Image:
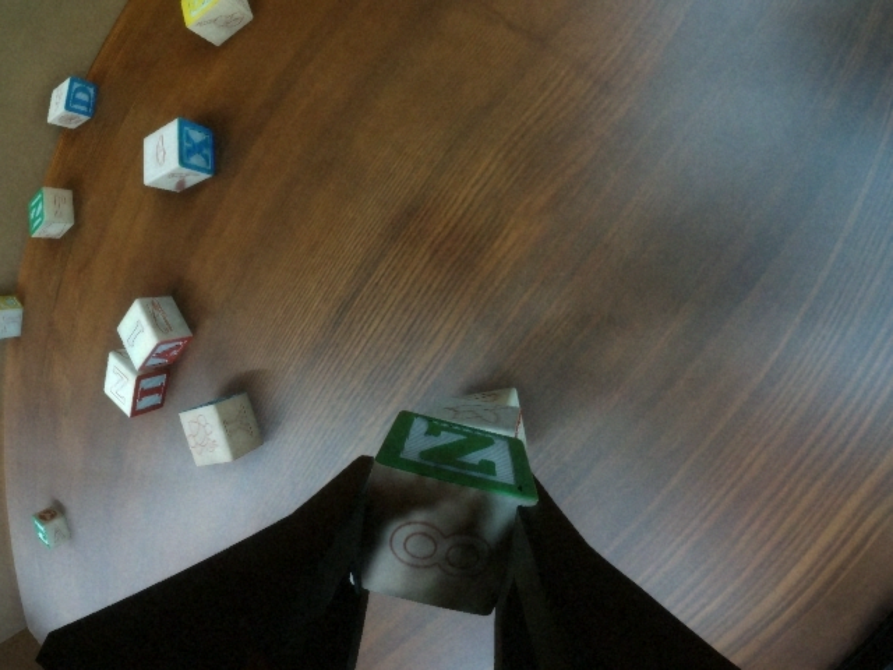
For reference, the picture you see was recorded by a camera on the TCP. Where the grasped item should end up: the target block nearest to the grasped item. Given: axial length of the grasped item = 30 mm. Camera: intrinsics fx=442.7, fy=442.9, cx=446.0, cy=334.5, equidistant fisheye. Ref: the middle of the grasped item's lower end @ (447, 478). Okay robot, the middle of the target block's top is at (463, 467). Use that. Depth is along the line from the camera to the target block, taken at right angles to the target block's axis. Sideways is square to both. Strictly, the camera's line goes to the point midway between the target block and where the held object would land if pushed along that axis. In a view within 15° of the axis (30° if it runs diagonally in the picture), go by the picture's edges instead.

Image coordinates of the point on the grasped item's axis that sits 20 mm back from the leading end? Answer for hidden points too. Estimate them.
(441, 520)
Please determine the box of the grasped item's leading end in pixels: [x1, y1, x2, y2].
[377, 408, 523, 539]
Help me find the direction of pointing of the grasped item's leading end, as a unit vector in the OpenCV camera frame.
[0.06, -0.14, 0.99]
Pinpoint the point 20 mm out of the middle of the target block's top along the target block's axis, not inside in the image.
(449, 494)
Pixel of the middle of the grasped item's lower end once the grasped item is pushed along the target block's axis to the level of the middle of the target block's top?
(469, 437)
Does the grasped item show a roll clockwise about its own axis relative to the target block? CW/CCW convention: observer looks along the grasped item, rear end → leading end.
Yes
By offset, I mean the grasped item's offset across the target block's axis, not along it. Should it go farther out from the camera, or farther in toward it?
Farther out from the camera, 10 mm.
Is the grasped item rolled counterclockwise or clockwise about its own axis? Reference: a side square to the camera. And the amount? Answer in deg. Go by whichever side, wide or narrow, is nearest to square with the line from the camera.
7° clockwise
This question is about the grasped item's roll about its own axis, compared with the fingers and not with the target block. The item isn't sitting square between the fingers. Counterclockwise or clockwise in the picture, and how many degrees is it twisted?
Clockwise, 9°
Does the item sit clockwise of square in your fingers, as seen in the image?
Yes
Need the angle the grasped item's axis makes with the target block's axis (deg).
9
